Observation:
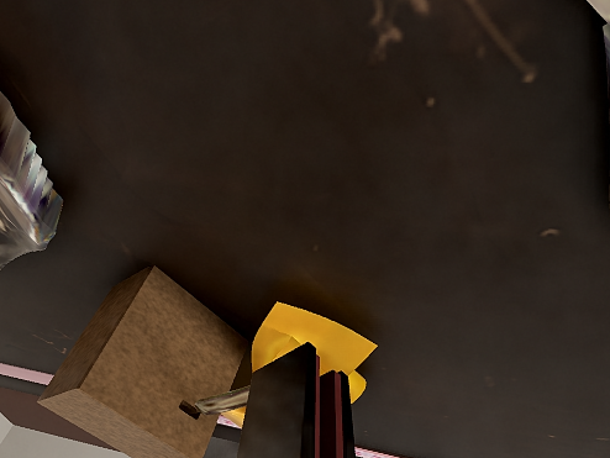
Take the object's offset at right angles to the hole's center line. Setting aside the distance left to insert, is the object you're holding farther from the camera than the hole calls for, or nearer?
Farther
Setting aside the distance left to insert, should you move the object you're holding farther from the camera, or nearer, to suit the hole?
Nearer
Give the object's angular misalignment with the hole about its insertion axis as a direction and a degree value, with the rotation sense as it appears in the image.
clockwise 12 deg
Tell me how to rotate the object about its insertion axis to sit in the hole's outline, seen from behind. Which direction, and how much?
Counterclockwise, 12 degrees
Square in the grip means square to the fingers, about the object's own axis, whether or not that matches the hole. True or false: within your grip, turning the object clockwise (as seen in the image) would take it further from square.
True
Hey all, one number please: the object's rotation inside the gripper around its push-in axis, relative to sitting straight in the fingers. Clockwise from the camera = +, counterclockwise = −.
12°
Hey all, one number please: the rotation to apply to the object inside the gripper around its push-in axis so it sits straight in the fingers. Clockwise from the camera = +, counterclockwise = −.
-12°
